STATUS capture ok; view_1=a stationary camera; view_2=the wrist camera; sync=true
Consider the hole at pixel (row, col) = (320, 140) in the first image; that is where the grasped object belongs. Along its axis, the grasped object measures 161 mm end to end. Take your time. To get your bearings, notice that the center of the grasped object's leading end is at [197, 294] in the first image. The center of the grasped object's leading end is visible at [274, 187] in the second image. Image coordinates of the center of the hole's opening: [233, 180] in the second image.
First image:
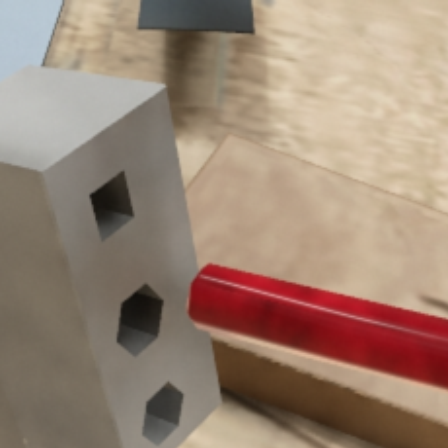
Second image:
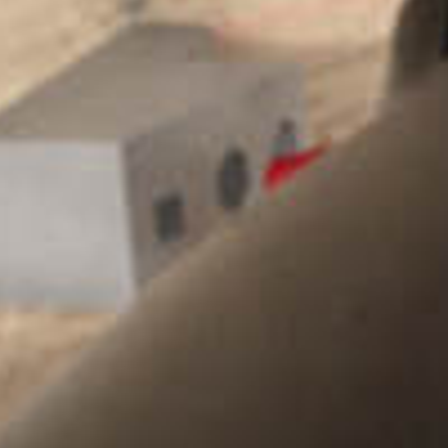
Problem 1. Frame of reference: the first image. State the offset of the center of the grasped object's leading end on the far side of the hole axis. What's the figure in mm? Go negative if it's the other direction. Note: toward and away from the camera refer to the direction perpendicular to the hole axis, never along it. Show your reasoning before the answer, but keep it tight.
The first image: leading end at [197, 294], hole at [140, 320]
The second image: leading end at [274, 187], hole at [233, 180]
Let g be the gap along the axis, d the offset away from the first image's camera, and s the offset downward in the first image
s ≈ -6.3 mm
In the first image it looks 6.8 mm out along the axis: 0.79 g + 0.61 d + 0.02 s = 6.8
In the second image it looks 1.2 mm across the axis (down is positive): -0.9 d + 0.44 s = 1.2
Solving: g = 12.2 mm, d = -4.4 mm
=> -4.4
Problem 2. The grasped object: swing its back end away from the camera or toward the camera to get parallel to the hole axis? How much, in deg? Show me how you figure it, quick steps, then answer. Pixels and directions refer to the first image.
If it were straight, the grasped object would be seen about 55° from end-on
It's seen about 69° from end-on
Its back end leans 69 - 55 = 14° away from the camera, so its leading end points toward the camera
=> Toward, 14°
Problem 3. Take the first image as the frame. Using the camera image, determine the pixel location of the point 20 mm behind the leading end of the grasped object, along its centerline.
[326, 327]
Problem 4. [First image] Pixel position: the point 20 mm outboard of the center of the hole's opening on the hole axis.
[242, 354]
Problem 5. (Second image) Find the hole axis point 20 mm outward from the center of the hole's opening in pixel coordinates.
[336, 181]
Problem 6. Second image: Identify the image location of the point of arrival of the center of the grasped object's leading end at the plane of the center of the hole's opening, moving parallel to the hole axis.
[210, 186]
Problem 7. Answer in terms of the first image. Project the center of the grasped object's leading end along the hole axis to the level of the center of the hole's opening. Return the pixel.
[135, 276]
